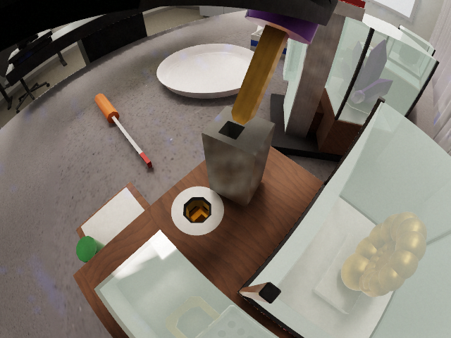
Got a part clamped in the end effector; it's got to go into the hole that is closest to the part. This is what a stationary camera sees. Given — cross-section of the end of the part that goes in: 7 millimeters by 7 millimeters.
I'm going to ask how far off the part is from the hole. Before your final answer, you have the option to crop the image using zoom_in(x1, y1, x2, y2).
zoom_in(180, 30, 320, 170)
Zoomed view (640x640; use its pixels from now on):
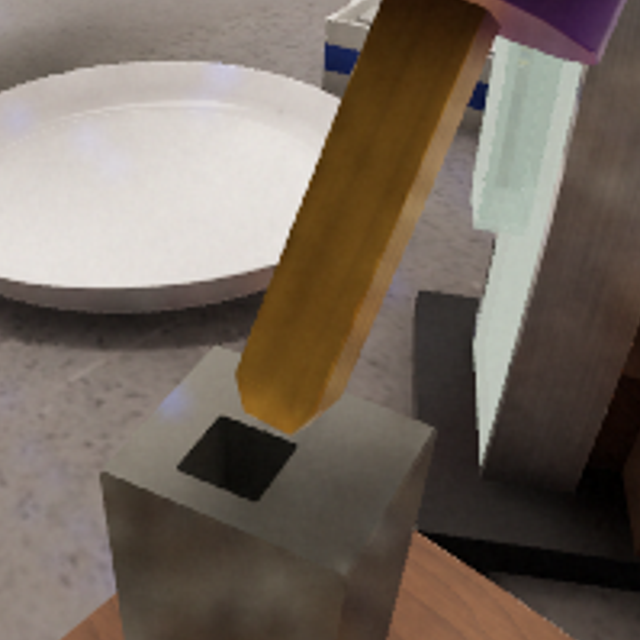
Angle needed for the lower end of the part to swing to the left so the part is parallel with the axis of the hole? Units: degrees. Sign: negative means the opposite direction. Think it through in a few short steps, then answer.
Lower end at [276, 419]
30 mm back along its center line: [423, 61]
If it were straight, that would be at [293, 58]
The difference has a component of 144.9 px to the right
At about 15.45 px/mm, that's 144.9 / 15.45 = 9.4 mm
Its top leans asin(9.4 / 30) = 18° that way, so its lower end points to the left
So: -18
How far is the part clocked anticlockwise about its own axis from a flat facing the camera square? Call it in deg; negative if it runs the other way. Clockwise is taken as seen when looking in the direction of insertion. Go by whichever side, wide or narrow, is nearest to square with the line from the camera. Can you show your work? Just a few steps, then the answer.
Across its lower end, its midline runs from [245, 403] to [307, 435]
Square to the camera, that would run from [242, 405] to [309, 432]
So it's rolled about 14° clockwise
So: -14
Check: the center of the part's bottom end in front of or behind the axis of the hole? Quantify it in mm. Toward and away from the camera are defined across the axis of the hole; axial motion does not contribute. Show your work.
Lower end at [276, 419], hole at [237, 456]
Gap along the axis ≈ 8.0 mm
Pushed straight in, it lands at [272, 487]
Its miss has a component of 29.3 px toward the viewer
Scale that way ≈ 8.31 px/mm
Offset = 29.3 / 8.31 = 3.5 mm
So: In front, 3.5 mm
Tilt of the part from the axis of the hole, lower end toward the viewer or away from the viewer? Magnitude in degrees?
Toward, 21°
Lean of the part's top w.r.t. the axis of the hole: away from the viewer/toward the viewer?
Away
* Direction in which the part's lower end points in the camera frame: [-0.32, 0.76, 0.56]
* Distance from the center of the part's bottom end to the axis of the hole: 4.7 mm
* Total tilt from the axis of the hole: 27°
